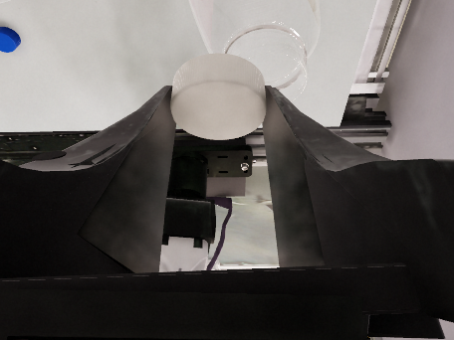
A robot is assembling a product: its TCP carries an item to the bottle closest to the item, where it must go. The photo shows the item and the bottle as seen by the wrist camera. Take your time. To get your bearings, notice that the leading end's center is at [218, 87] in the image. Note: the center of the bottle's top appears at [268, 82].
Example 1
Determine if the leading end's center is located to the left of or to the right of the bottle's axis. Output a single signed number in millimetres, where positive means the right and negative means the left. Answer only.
-23

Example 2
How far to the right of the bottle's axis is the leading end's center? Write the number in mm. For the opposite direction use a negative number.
-23

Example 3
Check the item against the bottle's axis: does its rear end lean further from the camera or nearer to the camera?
further

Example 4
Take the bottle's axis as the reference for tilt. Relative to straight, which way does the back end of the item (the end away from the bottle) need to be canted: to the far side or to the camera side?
Camera side

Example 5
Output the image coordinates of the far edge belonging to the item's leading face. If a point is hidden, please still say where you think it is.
[223, 115]

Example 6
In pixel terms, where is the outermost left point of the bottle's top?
[228, 85]

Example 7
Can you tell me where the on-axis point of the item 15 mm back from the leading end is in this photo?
[218, 112]

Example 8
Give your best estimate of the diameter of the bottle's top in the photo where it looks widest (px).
80 px

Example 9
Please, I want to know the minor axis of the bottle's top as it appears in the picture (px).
59 px

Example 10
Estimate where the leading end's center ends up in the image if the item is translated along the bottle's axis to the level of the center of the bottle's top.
[218, 82]
